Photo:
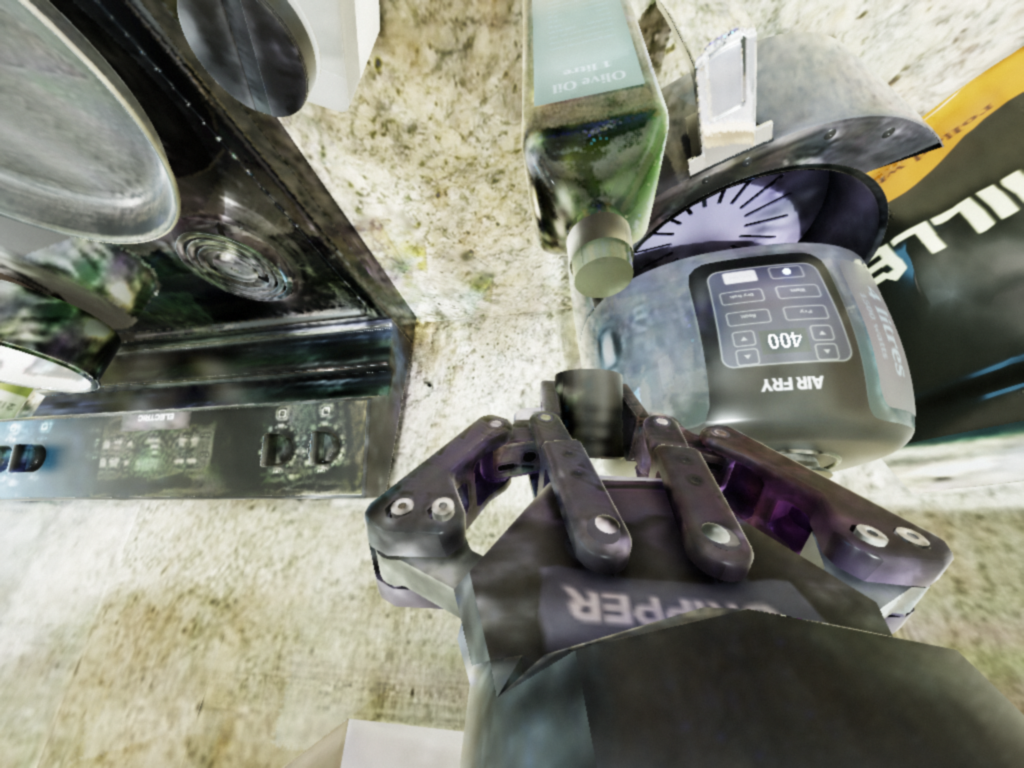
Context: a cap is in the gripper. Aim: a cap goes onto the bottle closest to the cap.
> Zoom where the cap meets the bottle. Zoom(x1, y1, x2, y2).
zoom(430, 160, 780, 510)
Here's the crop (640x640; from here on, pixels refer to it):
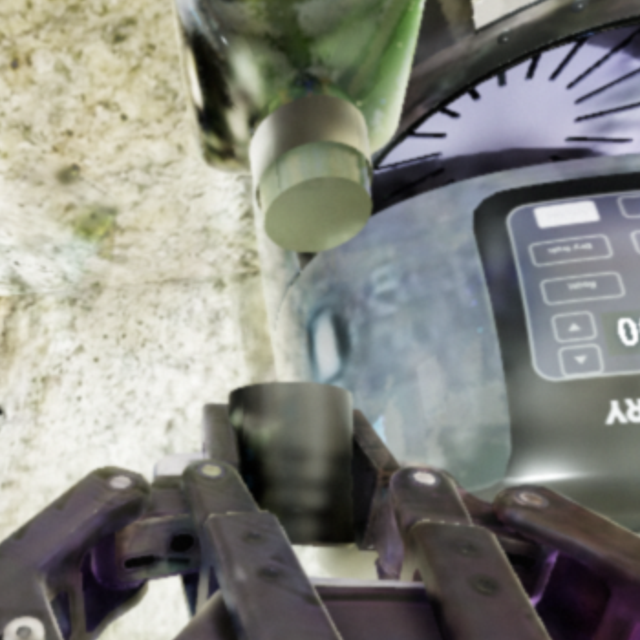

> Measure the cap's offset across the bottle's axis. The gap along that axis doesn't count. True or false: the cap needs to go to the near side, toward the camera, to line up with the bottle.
True

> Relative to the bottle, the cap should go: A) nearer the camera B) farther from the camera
A
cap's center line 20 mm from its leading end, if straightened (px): (295, 469)
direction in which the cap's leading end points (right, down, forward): [0.05, -0.98, 0.20]
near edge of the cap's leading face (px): (282, 381)
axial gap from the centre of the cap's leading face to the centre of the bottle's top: 43.5 mm
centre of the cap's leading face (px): (288, 396)
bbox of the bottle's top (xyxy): [263, 176, 372, 252]
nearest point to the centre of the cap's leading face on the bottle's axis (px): (336, 360)
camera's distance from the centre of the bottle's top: 17.2 cm

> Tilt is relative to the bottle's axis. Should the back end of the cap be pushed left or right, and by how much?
Right, 6°
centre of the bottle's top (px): (316, 217)
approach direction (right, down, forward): [0.02, -0.90, 0.44]
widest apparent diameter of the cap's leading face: 123 px
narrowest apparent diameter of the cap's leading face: 27 px
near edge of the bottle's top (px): (314, 177)
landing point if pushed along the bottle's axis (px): (276, 262)

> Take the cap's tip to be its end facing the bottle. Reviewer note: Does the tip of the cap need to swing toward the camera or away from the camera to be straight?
The tip needs to swing 14° away from the camera.
